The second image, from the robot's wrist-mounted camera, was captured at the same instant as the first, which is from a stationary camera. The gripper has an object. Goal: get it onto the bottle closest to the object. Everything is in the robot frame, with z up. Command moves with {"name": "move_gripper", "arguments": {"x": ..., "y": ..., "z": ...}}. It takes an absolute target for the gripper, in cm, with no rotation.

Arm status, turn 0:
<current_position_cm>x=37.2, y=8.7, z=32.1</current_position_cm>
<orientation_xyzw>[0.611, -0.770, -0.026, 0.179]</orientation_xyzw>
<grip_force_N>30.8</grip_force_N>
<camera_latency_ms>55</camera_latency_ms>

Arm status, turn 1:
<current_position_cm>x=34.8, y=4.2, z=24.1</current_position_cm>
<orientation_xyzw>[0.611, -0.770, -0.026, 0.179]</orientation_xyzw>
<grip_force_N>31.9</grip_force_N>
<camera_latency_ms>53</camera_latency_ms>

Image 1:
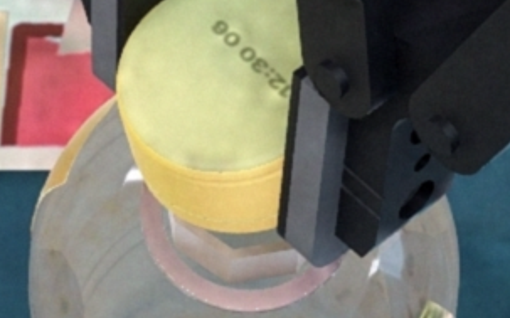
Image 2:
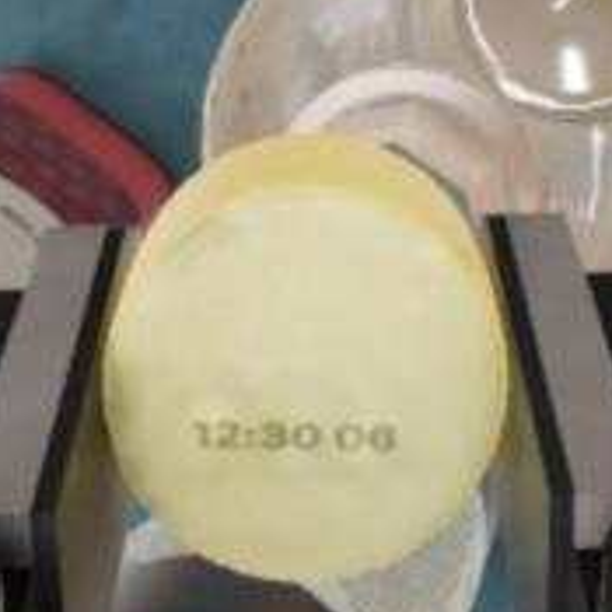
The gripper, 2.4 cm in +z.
{"name": "move_gripper", "arguments": {"x": 34.8, "y": 4.2, "z": 26.5}}
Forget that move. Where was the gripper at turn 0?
x=37.2, y=8.7, z=32.1
